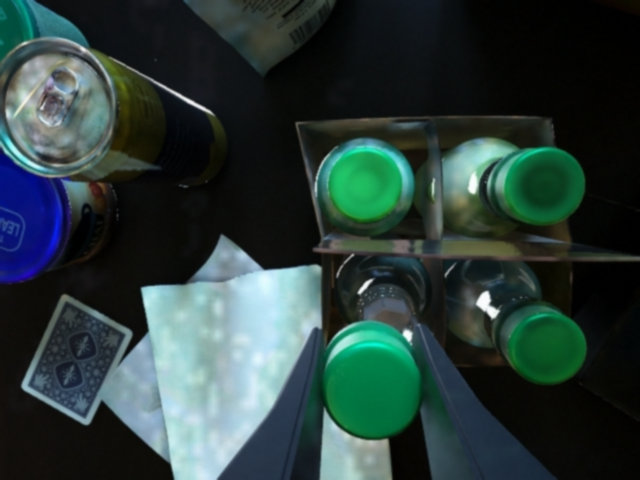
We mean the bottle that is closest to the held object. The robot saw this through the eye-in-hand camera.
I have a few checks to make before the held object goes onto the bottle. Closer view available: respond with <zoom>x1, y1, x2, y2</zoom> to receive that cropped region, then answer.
<zoom>290, 260, 460, 430</zoom>
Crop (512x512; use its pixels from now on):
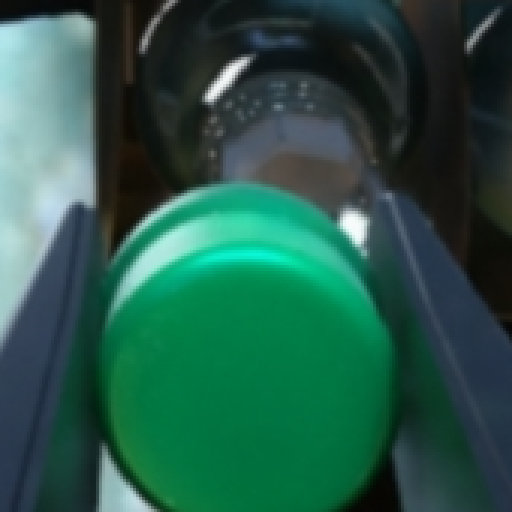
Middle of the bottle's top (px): (301, 228)
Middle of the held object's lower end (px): (238, 315)
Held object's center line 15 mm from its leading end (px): (245, 377)
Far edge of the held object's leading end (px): (252, 447)
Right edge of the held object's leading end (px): (376, 304)
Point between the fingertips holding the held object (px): (221, 218)
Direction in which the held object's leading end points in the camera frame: [0.08, -0.07, 0.99]
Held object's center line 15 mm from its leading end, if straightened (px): (240, 384)
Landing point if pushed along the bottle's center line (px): (236, 221)
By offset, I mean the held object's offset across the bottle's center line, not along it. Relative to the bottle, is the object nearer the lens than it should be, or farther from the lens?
Nearer
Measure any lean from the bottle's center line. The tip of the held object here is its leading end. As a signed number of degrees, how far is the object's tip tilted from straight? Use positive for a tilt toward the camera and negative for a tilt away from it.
-2°
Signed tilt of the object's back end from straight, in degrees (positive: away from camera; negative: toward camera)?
-2°
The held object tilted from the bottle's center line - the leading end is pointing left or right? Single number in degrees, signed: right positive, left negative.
-2
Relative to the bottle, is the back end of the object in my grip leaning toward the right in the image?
Yes
